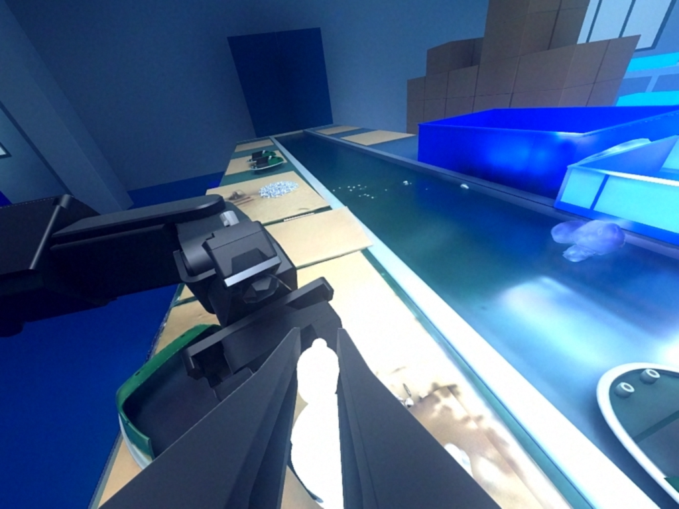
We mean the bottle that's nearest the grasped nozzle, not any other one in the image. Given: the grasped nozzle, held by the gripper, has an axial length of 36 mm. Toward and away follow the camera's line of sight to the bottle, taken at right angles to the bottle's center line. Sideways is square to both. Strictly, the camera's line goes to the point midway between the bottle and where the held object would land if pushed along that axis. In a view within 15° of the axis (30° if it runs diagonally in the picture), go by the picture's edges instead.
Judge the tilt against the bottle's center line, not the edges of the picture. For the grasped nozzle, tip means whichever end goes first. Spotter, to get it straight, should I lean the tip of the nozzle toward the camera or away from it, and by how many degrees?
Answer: Toward the camera, 13°
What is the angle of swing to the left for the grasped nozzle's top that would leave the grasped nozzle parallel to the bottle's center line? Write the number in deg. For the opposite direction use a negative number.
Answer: 6
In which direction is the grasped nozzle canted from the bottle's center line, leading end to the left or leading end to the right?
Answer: Left
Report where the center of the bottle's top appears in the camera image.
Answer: (322, 414)
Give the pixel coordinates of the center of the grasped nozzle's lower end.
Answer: (317, 382)
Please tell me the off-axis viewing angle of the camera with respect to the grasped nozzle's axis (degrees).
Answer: 19°
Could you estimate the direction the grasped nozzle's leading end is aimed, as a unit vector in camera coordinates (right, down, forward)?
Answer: [-0.05, 0.74, 0.68]
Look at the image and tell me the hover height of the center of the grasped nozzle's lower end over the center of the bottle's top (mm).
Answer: 28.7 mm
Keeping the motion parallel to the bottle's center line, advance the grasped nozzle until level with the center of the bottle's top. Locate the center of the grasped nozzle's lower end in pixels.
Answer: (328, 413)
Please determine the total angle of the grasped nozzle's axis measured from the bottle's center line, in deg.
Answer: 14°
